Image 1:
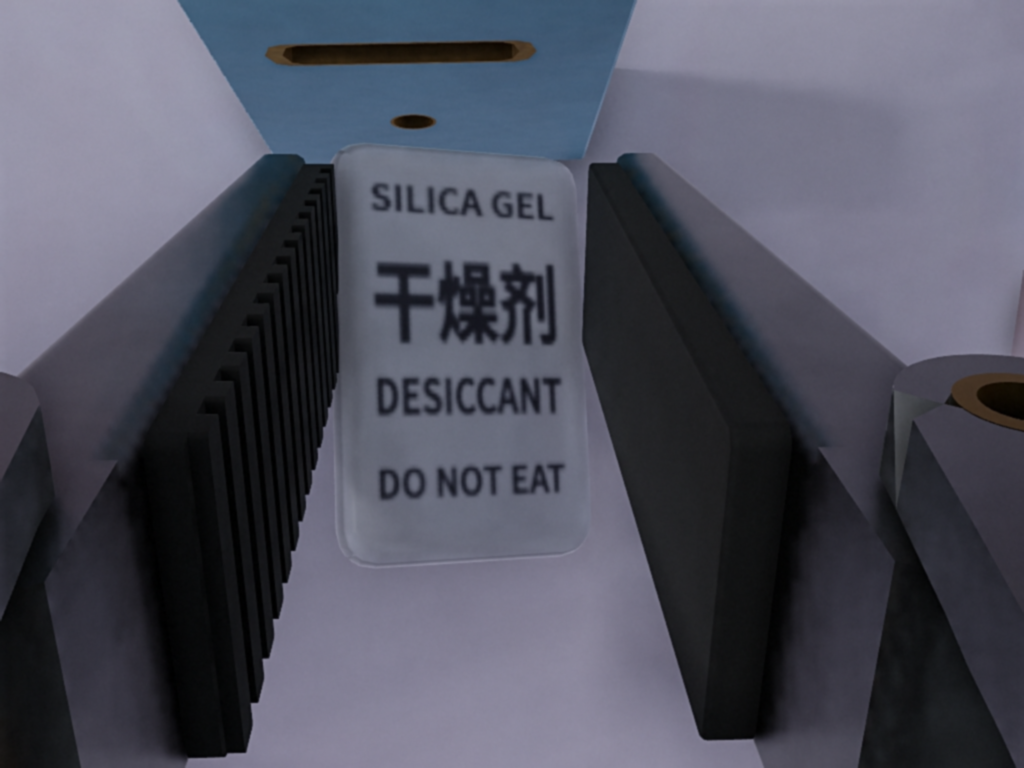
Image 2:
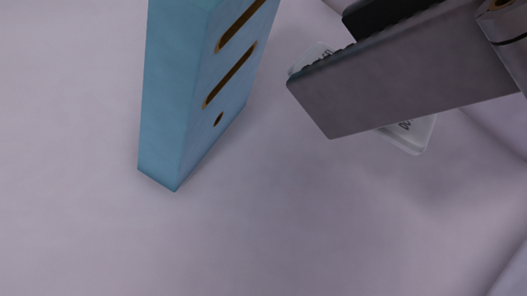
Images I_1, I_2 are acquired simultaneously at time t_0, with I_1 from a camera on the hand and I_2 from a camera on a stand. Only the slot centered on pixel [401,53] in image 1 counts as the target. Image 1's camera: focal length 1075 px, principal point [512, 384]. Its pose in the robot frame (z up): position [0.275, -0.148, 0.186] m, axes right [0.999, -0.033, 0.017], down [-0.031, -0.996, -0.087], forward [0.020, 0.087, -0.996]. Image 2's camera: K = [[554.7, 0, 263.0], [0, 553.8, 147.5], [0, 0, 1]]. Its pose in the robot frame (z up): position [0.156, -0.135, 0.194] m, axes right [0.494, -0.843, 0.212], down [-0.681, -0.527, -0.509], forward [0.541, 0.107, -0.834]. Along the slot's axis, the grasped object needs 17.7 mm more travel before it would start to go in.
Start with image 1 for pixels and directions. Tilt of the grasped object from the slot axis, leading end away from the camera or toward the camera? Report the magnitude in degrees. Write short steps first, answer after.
If it were straight, the grasped object would be seen about 73° from end-on
It's seen about 72° from end-on
Its tail end leans 73 - 72 = 1° toward the camera, so its leading end points away from the camera
Answer: Away, 1°
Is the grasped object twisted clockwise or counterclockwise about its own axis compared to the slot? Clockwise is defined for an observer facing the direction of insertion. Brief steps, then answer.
Across its leading end, its midline runs from [338, 140] to [564, 158]
Matched to the slot, that would run from [337, 152] to [574, 146]
So it's rolled about 19° clockwise
Answer: Clockwise
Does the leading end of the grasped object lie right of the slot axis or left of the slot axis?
Right
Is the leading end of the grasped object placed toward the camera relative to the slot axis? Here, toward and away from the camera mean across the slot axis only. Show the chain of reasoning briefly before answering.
Image 1: leading end at [456, 149], slot at [401, 53]
Image 2: leading end at [300, 57], slot at [230, 73]
Let g be the gap along the axis, d the offset away from image 1's camera, and s the offset to the right in image 1
s ≈ 6.2 mm
In image 1 it looks 10.2 mm out along the axis: 0.93 g + 0.38 d - 0.01 s = 10.2
In image 2 it looks -15.3 mm across the axis (down is positive): 0.65 d - 0.76 s = -15.3
Solving: g = 17.7 mm, d = -16.3 mm
Answer: Yes
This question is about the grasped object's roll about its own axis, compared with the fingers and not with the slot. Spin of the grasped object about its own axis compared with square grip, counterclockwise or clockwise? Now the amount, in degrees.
Clockwise, 18°
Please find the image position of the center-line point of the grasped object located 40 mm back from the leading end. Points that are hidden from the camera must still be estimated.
[468, 513]
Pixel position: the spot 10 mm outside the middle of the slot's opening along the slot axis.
[403, 130]
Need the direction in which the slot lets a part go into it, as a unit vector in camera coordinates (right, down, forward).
[-0.03, -1.00, 0.09]
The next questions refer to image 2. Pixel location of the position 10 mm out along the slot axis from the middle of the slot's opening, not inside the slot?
[256, 89]
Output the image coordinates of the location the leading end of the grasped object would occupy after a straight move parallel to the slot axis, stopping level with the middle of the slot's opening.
[251, 27]
